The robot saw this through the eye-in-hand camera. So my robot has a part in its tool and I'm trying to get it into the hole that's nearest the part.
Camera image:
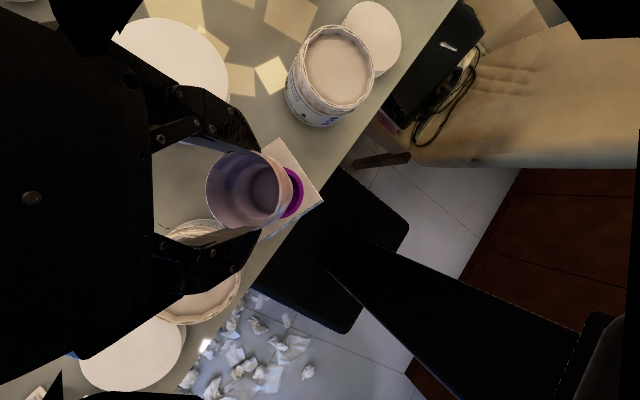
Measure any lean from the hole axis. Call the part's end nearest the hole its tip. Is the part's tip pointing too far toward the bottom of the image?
No
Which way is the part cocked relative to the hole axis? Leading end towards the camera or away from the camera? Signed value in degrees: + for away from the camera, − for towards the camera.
-5.0
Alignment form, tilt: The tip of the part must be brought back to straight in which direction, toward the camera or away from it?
The tip must be brought back 5.0° away from the camera.
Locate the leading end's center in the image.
[271, 190]
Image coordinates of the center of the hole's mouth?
[277, 192]
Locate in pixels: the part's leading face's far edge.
[251, 183]
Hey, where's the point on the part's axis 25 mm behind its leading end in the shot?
[260, 190]
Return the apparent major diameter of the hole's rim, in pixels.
44
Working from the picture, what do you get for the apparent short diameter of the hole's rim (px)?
43
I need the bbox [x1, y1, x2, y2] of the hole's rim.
[256, 170, 299, 214]
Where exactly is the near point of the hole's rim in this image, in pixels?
[298, 199]
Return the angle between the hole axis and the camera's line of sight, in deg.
15.6
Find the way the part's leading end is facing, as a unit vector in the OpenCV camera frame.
[0.20, -0.05, 0.98]
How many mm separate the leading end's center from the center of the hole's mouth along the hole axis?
Unclear from this far: roughly 4 to 31 mm. A closer look would settle it.
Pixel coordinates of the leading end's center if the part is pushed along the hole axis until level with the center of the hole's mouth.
[277, 192]
